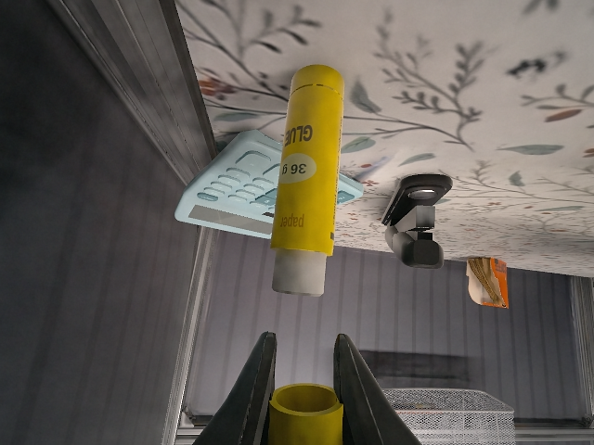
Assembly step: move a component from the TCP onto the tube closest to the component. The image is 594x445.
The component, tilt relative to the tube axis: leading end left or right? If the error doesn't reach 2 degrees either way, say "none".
left
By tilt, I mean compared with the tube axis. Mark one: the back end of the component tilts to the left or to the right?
right
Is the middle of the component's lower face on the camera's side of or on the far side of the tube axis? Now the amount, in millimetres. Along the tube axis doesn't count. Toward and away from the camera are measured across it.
Hard to tell from this view: probably between 4.0 mm to the camera's side and 15.0 mm to the far side. A closer look or another angle would help.
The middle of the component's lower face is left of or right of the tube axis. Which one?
right
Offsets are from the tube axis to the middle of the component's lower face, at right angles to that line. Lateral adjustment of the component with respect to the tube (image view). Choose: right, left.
Left
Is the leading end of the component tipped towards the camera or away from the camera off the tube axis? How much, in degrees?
2 degrees away
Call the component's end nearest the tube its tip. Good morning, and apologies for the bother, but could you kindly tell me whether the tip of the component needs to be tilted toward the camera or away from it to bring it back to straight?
Toward
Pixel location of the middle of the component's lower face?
(306, 397)
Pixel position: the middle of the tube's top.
(297, 293)
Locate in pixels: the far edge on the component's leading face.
(306, 383)
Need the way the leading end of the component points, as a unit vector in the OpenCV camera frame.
[0.00, -0.97, 0.25]
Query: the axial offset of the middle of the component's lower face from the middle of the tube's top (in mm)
34.2
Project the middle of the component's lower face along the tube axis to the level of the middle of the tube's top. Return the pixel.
(315, 295)
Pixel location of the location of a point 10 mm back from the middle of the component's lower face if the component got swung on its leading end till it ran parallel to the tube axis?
(303, 430)
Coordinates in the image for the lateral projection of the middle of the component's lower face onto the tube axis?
(287, 393)
